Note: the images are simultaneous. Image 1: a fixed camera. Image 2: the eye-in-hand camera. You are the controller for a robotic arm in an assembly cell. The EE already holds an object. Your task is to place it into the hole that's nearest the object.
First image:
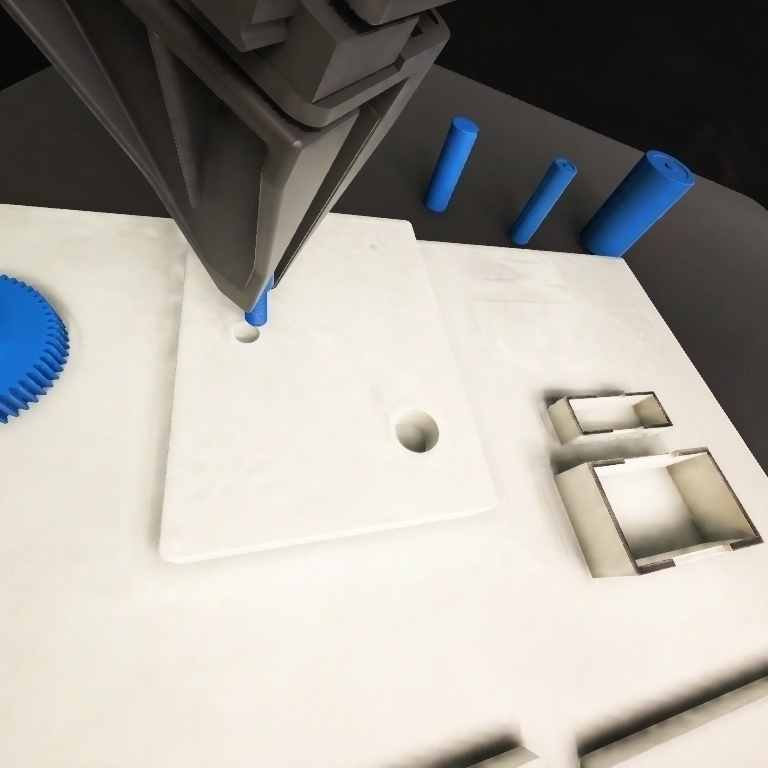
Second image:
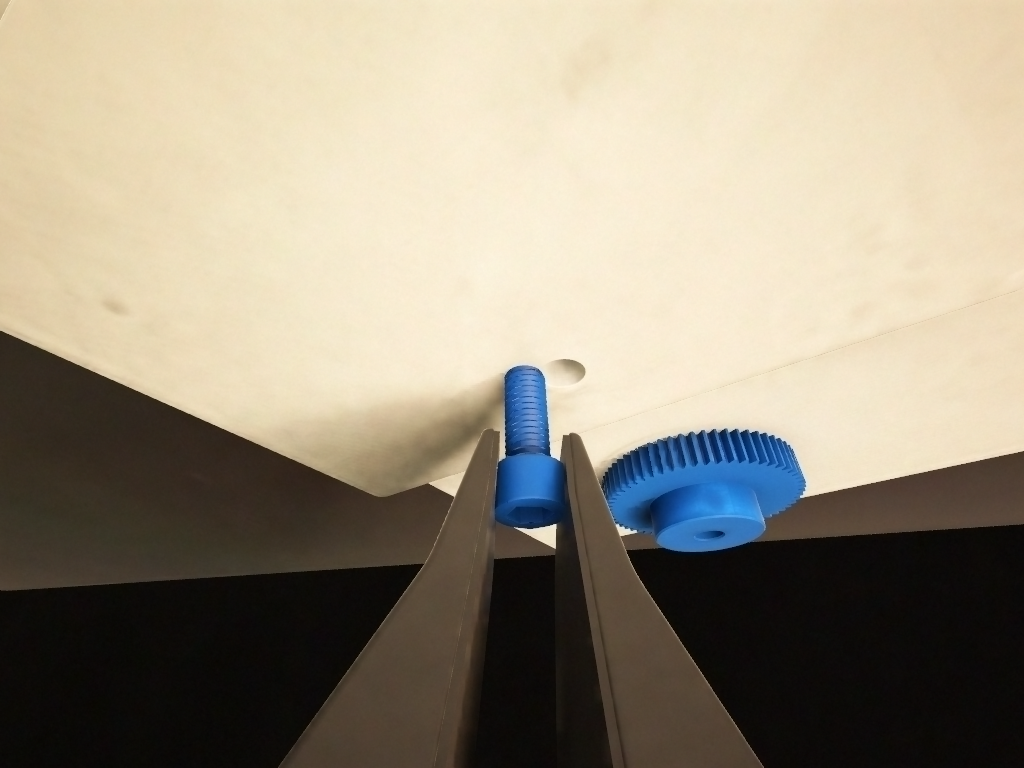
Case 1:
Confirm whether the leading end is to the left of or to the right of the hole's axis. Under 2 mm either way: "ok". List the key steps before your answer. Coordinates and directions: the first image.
Leading end at (256, 318), hole at (246, 333)
Gap along the axis ≈ 0.3 mm
Pushed straight in, it lands at (256, 319)
Its miss has a component of 10.8 px right
Scale that way ≈ 2.78 px/mm
Offset = 10.8 / 2.78 = 3.9 mm
Final answer: right
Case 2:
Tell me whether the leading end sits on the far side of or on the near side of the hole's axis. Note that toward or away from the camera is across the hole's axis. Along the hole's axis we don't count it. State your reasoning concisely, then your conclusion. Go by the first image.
The first image: leading end at (256, 318), hole at (246, 333)
The second image: leading end at (524, 378), hole at (562, 374)
Let g be the gap along the axis, d the offset away from the first image's camera, and s the offset to the right in the first image
s ≈ 3.9 mm
In the first image it looks 5.3 mm out along the axis: 0.6 g + 0.8 d - 0.02 s = 5.3
In the second image it looks -7.5 mm across the axis (right is positive): -0.87 d - 0.5 s = -7.5
Solving: g = 0.5 mm, d = 6.4 mm
Final answer: far side
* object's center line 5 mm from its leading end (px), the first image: (255, 310)
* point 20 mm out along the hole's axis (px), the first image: (242, 296)
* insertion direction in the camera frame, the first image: [-0.24, 0.49, 0.84]
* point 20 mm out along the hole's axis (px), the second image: (570, 465)
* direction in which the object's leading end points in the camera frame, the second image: [-0.02, -0.79, 0.61]
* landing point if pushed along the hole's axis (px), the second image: (524, 376)
